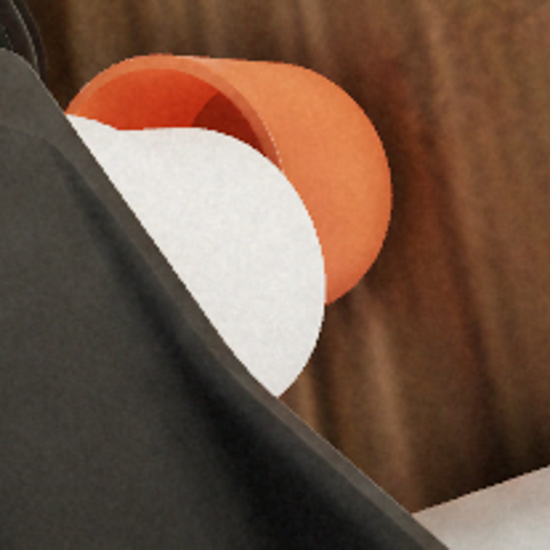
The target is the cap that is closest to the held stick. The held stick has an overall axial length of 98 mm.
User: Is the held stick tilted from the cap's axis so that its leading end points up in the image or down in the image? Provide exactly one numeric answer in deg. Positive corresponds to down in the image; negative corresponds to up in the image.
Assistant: -1.0

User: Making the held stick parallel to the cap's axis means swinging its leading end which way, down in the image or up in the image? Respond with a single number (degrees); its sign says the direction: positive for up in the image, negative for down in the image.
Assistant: -1.0

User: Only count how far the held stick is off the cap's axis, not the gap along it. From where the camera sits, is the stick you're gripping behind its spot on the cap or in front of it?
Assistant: In front

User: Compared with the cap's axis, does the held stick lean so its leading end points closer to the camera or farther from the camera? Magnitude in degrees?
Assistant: 1.0° farther
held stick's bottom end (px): (192, 270)
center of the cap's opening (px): (156, 198)
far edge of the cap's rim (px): (53, 214)
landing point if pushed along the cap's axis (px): (245, 260)
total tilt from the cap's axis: 1.4°
